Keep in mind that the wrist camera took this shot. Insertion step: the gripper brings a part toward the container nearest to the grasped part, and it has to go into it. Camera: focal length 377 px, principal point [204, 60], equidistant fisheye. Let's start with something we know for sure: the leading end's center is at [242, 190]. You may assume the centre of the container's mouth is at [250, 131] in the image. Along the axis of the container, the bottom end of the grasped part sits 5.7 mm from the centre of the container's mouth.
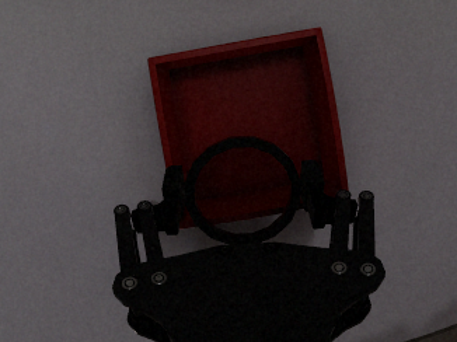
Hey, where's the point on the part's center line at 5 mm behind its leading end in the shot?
[243, 194]

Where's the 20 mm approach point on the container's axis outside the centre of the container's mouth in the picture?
[253, 135]

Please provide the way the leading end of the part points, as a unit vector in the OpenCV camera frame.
[0.07, 0.02, 1.00]

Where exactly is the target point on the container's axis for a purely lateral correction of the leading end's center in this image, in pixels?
[251, 132]

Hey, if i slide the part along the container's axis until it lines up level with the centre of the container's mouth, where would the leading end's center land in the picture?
[242, 188]

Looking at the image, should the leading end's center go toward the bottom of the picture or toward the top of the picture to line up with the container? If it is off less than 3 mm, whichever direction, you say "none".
up

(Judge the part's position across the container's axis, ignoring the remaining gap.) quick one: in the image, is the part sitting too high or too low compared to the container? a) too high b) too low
b

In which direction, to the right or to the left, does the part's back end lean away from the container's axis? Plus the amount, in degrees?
Can't tell exactly from this view: probably between 17° left and 11° right. A closer look or another angle would help.

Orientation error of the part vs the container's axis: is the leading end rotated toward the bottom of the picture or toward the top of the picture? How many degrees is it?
Can't tell exactly from this view: probably between 23° up and 5° down. I'd look again from closer, or from another side.

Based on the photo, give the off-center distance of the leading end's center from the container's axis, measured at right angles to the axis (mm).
29.5 mm
